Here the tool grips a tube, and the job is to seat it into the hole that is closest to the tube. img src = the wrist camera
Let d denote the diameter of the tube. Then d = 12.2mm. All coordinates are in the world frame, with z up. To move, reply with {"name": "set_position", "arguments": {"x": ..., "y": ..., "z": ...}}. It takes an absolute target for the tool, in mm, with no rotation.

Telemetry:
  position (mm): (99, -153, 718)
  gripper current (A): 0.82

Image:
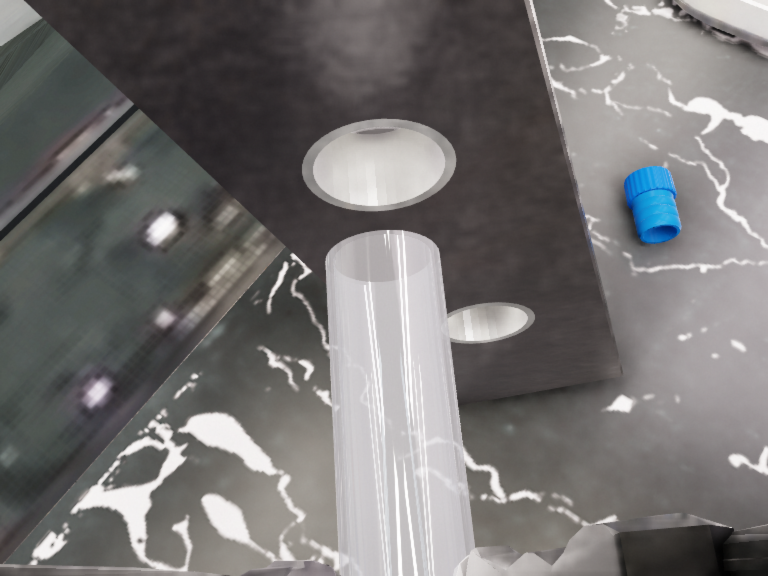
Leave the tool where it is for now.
{"name": "set_position", "arguments": {"x": 99, "y": -153, "z": 718}}
